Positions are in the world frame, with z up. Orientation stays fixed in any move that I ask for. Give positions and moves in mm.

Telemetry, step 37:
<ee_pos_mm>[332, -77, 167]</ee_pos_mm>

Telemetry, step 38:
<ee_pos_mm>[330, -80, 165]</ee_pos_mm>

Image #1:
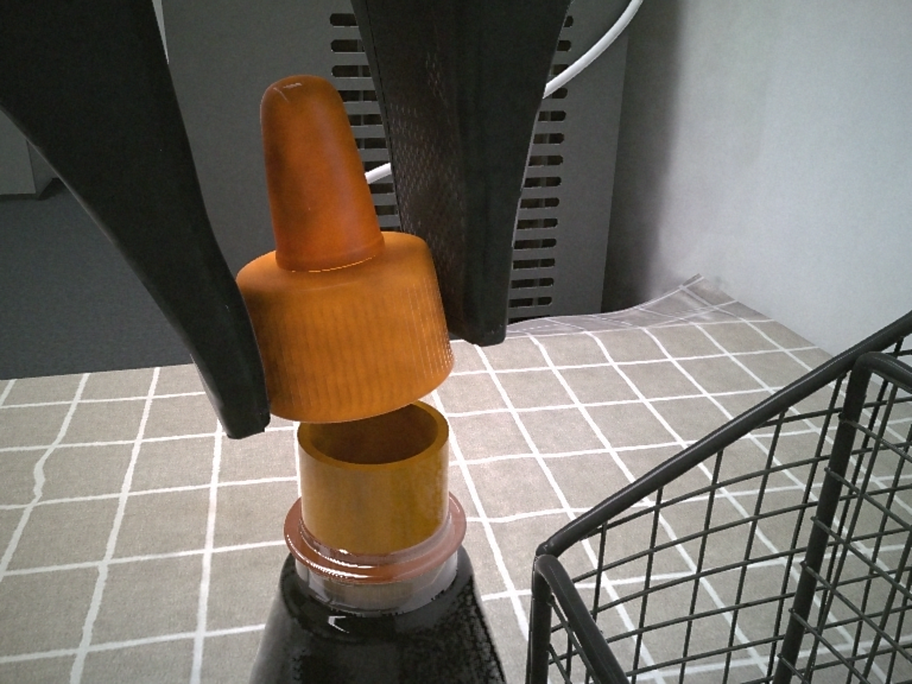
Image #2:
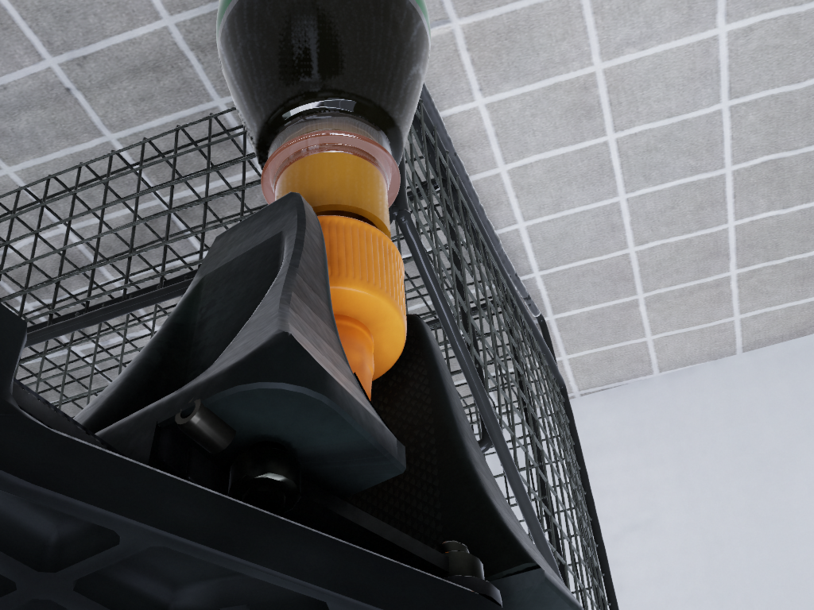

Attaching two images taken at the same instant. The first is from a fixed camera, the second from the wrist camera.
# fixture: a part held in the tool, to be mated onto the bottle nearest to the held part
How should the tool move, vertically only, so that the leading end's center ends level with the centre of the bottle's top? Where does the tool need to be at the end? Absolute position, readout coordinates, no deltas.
[330, -80, 155]
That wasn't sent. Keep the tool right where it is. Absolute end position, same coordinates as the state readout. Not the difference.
[330, -80, 165]
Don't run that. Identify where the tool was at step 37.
[332, -77, 167]
